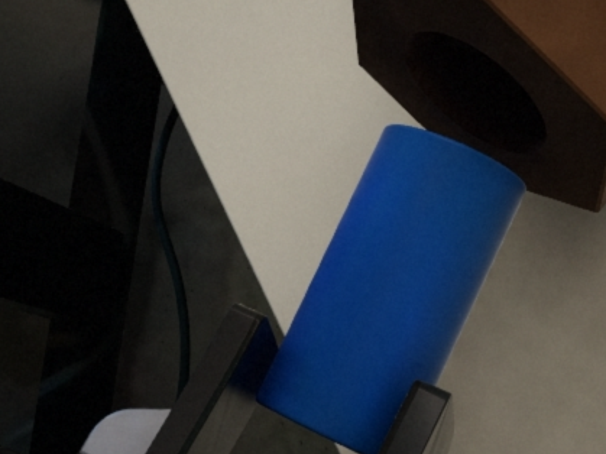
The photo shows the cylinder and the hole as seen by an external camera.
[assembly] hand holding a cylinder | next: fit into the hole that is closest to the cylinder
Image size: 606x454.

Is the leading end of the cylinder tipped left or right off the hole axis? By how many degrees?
left, 15°
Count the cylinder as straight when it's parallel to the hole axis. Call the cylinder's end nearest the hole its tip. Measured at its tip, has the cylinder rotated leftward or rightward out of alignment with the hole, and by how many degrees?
Leftward, 15°
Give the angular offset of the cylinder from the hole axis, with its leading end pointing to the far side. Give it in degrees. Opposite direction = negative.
-10
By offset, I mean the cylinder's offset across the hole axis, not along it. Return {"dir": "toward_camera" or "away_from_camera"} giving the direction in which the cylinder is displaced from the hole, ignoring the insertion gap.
{"dir": "away_from_camera"}
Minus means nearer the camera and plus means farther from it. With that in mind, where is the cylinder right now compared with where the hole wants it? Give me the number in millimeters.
+8.8 mm
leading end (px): (455, 157)
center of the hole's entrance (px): (473, 93)
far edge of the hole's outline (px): (451, 120)
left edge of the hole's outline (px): (406, 39)
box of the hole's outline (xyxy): [404, 31, 545, 153]
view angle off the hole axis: 65°
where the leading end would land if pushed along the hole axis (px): (482, 125)
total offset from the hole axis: 10.3 mm
